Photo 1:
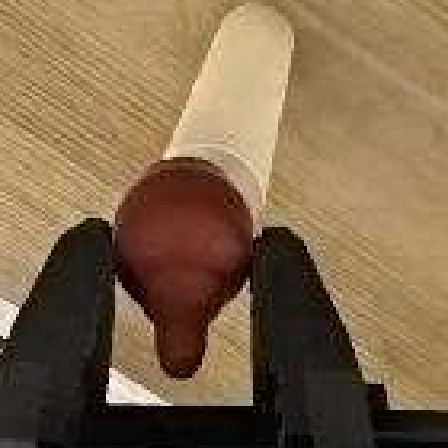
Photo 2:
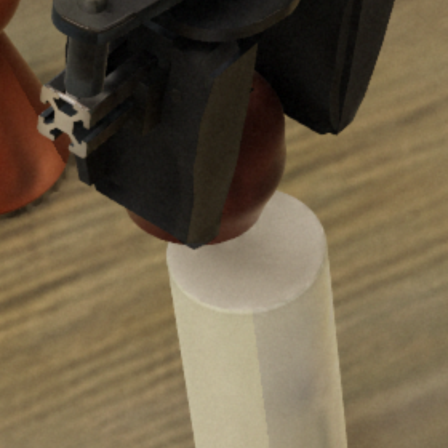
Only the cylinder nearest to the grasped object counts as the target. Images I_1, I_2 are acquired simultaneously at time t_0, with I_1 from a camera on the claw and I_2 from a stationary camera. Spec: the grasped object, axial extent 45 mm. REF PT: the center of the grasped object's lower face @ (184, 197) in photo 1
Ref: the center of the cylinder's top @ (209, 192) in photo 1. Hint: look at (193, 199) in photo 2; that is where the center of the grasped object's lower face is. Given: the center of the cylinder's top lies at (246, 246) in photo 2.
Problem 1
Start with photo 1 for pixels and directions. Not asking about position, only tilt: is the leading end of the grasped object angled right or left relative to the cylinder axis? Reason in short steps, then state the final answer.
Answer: Leading end at (184, 197)
30 mm back along its center line: (181, 300)
If it were straight, that would be at (149, 296)
The difference has a component of 31.4 px right
At about 4.92 px/mm, that's 31.4 / 4.92 = 6.4 mm
Its back end leans asin(6.4 / 30) = 12° that way, so its leading end points left
=> left
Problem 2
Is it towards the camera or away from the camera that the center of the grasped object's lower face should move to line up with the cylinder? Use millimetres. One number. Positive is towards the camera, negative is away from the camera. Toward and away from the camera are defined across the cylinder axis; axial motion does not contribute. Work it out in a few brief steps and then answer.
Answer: Photo 1: leading end at (184, 197), cylinder at (209, 192)
Photo 2: leading end at (193, 199), cylinder at (246, 246)
Let g be the gap along the axis, d the offset away from photo 1's camera, and s the offset to the right in photo 1
s ≈ -5.6 mm
In photo 1 it looks 3.1 mm out along the axis: 0.67 g + 0.74 d + 0.02 s = 3.1
In photo 2 it looks 9.5 mm out along the axis: 0.63 g - 0.63 d + 0.45 s = 9.5
Solving: g = 12.3 mm, d = -6.8 mm
=> -6.8
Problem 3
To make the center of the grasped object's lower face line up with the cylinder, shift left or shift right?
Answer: right
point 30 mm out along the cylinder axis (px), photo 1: (182, 281)
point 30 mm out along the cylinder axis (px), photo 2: (233, 140)
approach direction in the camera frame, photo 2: [0.09, 0.64, 0.76]
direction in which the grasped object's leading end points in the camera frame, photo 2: [-0.04, 0.77, 0.64]
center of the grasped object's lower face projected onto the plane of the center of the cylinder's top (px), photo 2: (199, 242)
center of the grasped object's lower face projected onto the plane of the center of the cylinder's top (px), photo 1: (195, 166)
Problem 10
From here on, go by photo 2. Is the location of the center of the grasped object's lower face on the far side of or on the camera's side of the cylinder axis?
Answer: far side
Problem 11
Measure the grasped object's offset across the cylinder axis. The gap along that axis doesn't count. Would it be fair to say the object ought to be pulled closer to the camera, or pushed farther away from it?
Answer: pulled
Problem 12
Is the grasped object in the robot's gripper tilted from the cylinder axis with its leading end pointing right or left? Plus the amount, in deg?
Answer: 8° left
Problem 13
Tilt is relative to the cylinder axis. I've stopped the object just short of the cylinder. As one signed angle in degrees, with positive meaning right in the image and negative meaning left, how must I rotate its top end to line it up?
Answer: -8°
